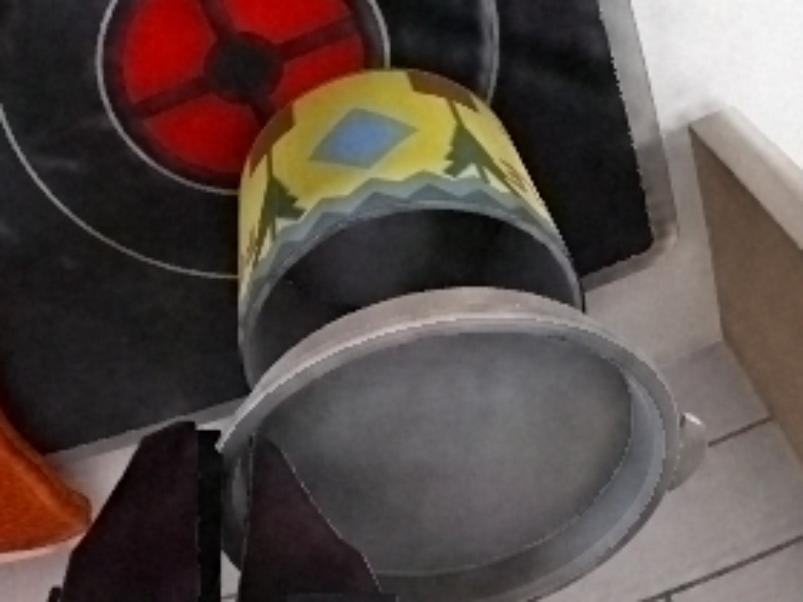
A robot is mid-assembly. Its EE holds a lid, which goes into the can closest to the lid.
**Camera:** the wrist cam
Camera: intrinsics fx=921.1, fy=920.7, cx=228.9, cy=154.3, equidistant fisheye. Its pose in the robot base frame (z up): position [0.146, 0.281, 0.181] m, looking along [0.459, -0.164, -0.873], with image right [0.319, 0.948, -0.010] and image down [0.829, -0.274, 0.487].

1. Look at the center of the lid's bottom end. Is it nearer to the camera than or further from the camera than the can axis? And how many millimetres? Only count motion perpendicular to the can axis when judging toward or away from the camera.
nearer, 12.3 mm
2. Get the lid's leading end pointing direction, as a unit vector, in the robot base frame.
[0.01, 0.02, -1.00]
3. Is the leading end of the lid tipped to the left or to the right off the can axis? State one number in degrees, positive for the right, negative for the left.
1.3
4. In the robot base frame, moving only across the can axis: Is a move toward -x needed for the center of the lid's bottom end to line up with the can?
no
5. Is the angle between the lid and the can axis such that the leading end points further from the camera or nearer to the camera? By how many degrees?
further, 0.5°
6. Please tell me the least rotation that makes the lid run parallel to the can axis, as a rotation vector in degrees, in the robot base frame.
[-1, 1, 0]
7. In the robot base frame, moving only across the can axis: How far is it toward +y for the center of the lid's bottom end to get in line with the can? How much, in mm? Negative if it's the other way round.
-0.6
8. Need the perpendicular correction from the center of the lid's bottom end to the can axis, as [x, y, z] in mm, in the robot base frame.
[12.3, -0.6, 0.0]
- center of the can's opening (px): (416, 349)
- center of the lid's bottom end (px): (440, 449)
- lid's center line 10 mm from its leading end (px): (450, 503)
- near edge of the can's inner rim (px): (384, 215)
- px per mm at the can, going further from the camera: 4.1
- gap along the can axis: 35.1 mm
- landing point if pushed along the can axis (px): (405, 297)
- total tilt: 1.4°
